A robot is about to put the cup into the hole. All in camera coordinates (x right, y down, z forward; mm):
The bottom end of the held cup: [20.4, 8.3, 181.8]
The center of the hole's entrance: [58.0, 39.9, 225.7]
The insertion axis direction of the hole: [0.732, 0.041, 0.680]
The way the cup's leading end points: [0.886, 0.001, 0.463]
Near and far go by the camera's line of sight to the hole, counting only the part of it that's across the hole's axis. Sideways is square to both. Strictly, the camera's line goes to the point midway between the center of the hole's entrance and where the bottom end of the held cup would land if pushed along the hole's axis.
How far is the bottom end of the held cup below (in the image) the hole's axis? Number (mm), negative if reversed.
-28.0

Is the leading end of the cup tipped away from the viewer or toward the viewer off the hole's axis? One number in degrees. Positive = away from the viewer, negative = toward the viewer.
-15

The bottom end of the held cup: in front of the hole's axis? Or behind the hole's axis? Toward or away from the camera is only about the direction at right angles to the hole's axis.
in front
